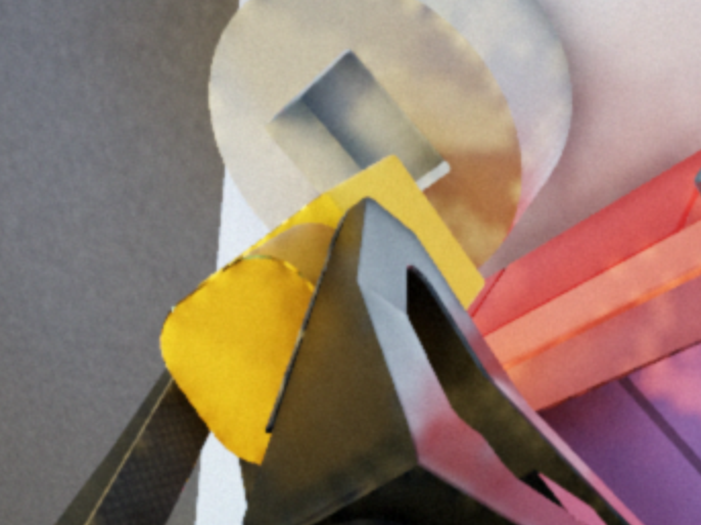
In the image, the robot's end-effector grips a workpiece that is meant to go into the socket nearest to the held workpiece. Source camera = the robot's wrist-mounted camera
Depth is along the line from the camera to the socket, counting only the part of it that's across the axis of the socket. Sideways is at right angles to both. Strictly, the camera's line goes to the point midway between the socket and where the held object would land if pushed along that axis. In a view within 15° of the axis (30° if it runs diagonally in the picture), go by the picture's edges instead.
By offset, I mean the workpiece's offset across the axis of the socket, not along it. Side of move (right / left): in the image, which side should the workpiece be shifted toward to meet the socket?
Left
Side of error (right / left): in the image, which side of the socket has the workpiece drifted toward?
Right
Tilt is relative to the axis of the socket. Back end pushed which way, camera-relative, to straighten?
Away from the camera.
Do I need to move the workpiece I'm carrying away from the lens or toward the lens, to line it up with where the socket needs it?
I need to move it toward the lens.
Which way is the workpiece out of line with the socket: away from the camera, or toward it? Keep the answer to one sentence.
It is out of line away from the camera.
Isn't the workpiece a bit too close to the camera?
No
